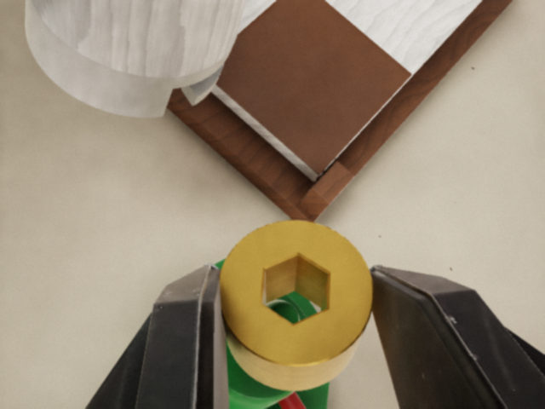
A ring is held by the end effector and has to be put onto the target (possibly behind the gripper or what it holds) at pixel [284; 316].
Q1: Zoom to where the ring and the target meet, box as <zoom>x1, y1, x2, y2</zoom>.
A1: <zoom>230, 199, 440, 409</zoom>
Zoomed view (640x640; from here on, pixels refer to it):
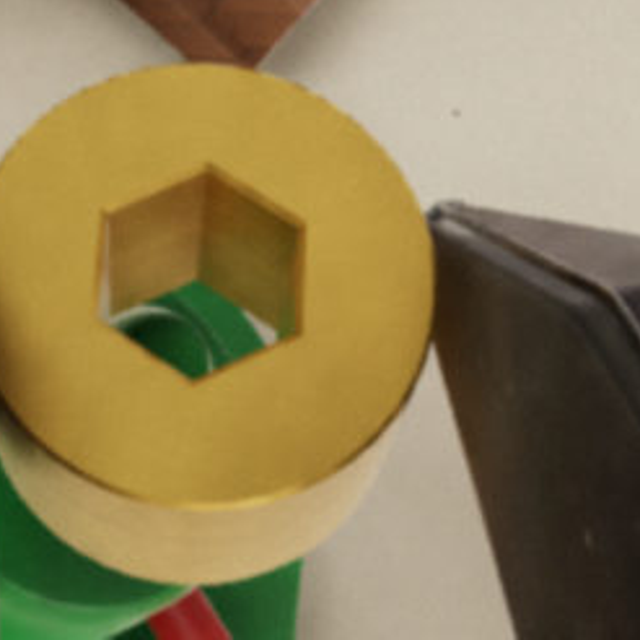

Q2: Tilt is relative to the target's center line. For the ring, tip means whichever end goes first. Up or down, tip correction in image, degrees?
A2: Up 2°

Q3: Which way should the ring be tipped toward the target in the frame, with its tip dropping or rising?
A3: rising

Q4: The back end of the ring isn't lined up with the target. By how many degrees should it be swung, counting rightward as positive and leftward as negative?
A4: +18°

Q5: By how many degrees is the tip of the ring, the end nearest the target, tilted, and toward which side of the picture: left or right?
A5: 18° to the right

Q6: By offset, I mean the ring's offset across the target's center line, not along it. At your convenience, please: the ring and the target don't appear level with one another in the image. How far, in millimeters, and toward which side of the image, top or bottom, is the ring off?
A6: Toward the bottom, 2.8 mm

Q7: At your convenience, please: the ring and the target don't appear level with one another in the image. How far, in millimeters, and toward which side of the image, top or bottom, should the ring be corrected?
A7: Toward the top, 2.8 mm

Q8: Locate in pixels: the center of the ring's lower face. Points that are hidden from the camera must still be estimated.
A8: [190, 373]

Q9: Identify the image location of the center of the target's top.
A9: [166, 356]

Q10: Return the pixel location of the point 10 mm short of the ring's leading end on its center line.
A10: [195, 315]

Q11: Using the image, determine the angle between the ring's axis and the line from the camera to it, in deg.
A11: 19°

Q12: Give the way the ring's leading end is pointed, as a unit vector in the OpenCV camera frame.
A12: [0.00, 0.51, 0.86]

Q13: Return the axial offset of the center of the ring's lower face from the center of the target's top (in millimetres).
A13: 5.4 mm

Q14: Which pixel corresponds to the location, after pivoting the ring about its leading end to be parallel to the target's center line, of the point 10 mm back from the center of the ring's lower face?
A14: [249, 323]

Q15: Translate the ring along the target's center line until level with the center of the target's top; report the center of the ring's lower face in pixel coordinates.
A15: [161, 397]
